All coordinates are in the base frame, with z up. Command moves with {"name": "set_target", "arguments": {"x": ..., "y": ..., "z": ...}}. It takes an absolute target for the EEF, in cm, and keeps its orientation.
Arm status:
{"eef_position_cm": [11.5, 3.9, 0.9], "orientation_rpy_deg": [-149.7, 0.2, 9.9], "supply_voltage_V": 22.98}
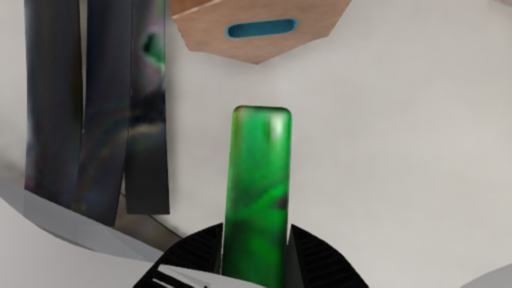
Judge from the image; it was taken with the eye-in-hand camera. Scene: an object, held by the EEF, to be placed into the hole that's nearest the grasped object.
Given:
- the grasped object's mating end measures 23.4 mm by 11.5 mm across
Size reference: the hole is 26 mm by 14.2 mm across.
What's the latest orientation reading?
[-149.7, 0.2, 9.9]

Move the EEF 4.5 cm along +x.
{"name": "set_target", "arguments": {"x": 16.0, "y": 3.9, "z": 0.9}}
